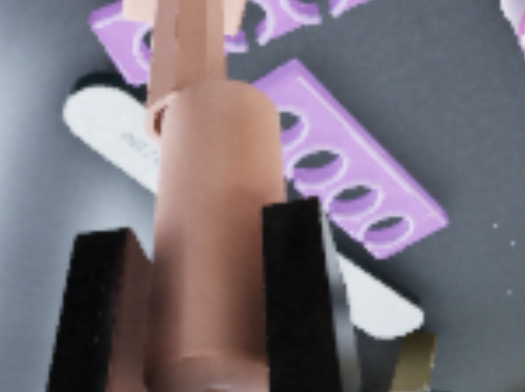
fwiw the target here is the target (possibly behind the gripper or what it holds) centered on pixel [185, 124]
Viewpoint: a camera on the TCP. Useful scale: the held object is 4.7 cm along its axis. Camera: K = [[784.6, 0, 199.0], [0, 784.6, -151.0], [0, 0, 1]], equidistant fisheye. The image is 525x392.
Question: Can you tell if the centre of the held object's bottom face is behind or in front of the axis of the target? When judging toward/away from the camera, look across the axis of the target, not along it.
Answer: in front

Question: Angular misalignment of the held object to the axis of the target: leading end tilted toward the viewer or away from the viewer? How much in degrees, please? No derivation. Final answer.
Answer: 1 degree away

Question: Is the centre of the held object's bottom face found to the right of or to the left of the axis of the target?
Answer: right

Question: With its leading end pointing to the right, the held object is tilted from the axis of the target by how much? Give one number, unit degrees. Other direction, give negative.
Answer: 1

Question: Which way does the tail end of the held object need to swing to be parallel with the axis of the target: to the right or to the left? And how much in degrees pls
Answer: 1 degree right
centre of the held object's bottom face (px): (221, 124)
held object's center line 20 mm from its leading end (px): (221, 220)
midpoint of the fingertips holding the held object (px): (218, 262)
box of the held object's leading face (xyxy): [163, 79, 279, 165]
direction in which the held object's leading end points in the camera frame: [0.02, -0.36, 0.93]
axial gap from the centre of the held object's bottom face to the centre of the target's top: 4.2 mm
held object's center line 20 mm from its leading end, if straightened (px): (224, 222)
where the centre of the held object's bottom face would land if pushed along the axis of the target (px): (220, 107)
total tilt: 2 degrees
